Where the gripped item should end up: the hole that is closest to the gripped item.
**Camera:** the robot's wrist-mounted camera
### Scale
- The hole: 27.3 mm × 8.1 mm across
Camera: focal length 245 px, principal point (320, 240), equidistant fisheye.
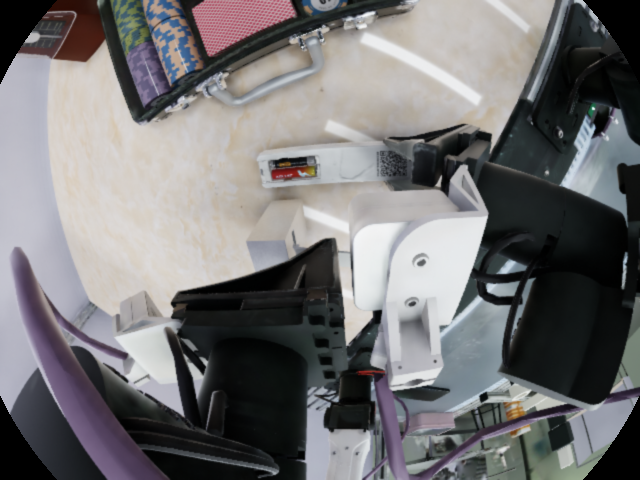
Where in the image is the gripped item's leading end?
(297, 252)

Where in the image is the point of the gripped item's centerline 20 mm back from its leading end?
(318, 255)

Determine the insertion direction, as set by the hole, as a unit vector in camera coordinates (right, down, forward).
[-0.99, 0.03, 0.15]

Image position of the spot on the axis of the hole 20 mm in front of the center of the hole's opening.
(315, 242)

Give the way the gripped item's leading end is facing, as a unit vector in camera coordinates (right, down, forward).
[-0.94, -0.07, 0.34]

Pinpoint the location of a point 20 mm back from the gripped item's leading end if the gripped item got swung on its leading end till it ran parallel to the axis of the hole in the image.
(319, 252)

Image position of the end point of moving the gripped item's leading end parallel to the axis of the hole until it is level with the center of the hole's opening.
(290, 253)

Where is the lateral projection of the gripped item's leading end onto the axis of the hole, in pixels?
(301, 242)

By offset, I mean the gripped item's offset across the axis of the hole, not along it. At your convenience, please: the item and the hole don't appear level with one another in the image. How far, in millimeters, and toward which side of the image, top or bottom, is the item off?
Toward the bottom, 9.1 mm

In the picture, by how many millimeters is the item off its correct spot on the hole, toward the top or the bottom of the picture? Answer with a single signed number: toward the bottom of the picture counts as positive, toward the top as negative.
+9.1 mm

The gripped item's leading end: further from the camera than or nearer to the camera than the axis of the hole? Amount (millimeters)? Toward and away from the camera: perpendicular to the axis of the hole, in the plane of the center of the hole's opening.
Unclear from this view: somewhere between 22.0 mm nearer and 6.0 mm nearer. I'd look again from closer, or from another side.

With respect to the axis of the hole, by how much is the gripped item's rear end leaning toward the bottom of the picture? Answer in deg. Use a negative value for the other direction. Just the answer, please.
6

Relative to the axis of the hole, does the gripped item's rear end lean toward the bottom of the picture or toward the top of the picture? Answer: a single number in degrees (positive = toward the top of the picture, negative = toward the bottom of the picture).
-6

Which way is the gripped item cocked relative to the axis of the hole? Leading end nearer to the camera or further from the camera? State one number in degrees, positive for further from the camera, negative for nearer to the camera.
11

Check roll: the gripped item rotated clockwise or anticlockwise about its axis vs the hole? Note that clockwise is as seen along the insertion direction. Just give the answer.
anticlockwise

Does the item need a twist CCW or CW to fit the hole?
It needs a 23° twist CW.
